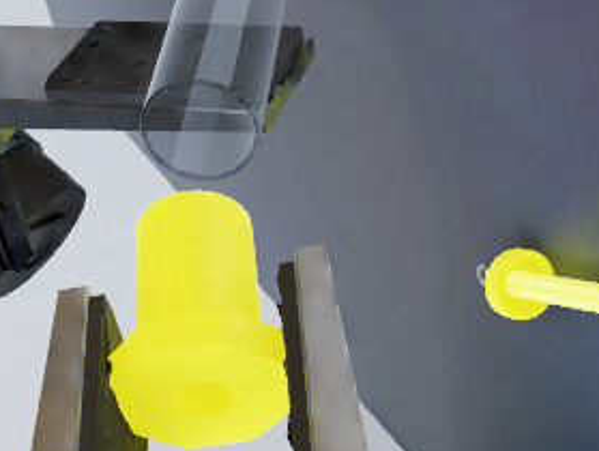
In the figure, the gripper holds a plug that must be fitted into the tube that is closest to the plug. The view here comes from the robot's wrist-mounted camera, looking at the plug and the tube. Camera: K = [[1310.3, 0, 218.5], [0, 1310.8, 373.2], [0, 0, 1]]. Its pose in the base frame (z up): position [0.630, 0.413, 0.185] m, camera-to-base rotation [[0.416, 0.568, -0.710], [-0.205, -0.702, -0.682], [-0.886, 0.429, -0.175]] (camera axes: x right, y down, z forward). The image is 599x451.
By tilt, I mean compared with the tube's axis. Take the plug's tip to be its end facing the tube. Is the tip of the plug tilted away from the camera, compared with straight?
No

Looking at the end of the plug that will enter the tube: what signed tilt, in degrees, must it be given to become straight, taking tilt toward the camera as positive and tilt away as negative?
-7°

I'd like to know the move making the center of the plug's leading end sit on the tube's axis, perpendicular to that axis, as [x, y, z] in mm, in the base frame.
[-2.1, -2.5, 3.2]

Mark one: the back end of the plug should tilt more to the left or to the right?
left

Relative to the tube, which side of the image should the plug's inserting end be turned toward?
Right

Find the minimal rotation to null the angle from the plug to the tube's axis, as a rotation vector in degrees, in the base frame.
[-6, -9, 10]

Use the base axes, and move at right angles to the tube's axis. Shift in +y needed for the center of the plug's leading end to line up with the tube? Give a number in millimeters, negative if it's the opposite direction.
-3

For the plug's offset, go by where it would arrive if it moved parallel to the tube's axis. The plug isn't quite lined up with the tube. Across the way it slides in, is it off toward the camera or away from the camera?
toward

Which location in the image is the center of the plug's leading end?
[193, 228]

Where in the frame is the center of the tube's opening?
[199, 132]

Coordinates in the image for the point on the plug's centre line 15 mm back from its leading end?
[199, 314]

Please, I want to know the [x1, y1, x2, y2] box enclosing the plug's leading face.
[136, 189, 251, 264]

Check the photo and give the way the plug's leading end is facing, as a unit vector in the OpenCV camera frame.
[-0.06, -0.82, 0.57]

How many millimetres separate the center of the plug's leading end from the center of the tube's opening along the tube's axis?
27 mm

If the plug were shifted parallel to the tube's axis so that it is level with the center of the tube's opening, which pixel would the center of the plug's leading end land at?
[220, 116]

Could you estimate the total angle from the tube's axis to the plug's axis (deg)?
15
